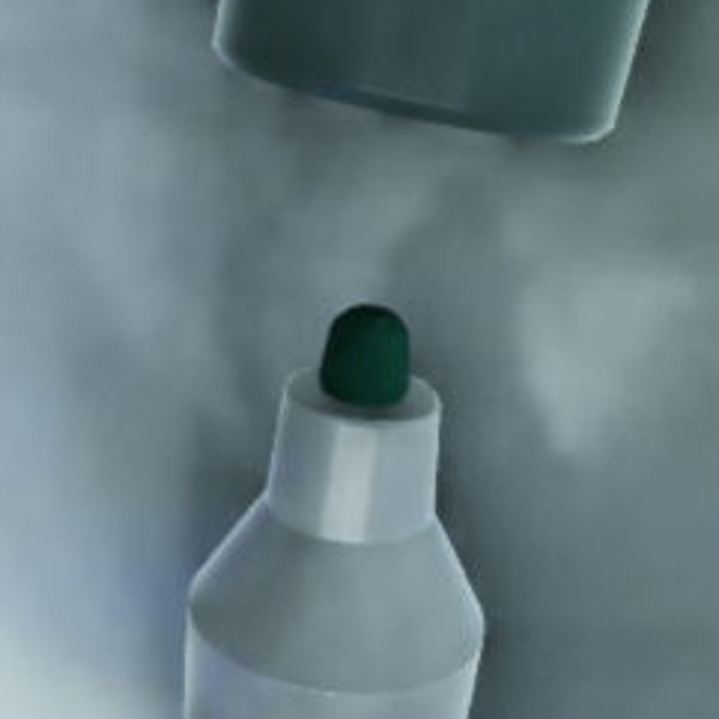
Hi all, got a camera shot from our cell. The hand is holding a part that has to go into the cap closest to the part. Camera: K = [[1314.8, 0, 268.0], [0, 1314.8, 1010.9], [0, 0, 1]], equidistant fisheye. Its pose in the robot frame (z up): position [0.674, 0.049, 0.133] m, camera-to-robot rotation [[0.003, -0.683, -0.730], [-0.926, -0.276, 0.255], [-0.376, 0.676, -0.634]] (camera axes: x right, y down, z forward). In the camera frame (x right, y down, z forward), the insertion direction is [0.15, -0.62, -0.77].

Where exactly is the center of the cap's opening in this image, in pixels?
(413, 85)

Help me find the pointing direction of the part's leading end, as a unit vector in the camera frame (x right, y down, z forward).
[0.07, -0.63, -0.77]

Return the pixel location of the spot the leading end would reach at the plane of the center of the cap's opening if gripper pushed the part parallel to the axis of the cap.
(419, 96)

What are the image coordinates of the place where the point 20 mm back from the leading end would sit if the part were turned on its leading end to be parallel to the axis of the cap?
(296, 665)

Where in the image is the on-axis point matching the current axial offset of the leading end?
(369, 288)

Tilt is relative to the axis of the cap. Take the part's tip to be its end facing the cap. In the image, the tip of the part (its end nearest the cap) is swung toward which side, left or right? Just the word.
left

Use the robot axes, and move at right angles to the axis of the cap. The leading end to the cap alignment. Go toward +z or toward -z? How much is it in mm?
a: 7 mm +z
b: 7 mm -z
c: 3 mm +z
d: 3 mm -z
d

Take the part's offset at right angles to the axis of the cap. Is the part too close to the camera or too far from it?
Too close

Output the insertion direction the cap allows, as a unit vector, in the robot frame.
[0.99, -0.16, 0.01]

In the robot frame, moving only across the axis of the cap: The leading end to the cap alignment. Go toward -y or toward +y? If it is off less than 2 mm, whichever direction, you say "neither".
neither

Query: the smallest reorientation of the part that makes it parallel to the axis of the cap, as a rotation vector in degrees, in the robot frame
[0, 2, -5]
